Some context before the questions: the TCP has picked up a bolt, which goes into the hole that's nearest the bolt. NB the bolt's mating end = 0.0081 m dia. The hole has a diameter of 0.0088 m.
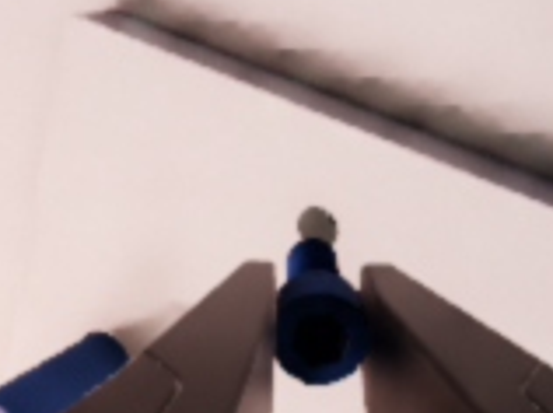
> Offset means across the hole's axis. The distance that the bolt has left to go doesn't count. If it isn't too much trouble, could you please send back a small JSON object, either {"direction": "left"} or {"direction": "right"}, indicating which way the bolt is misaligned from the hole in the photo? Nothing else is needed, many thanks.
{"direction": "right"}
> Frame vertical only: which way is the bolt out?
Toward the top
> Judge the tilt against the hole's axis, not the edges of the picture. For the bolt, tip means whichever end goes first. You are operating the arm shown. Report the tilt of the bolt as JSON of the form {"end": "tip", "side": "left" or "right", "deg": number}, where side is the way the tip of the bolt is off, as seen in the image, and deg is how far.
{"end": "tip", "side": "left", "deg": 28}
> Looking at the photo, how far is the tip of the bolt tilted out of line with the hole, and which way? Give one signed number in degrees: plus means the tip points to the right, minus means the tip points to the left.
-28°
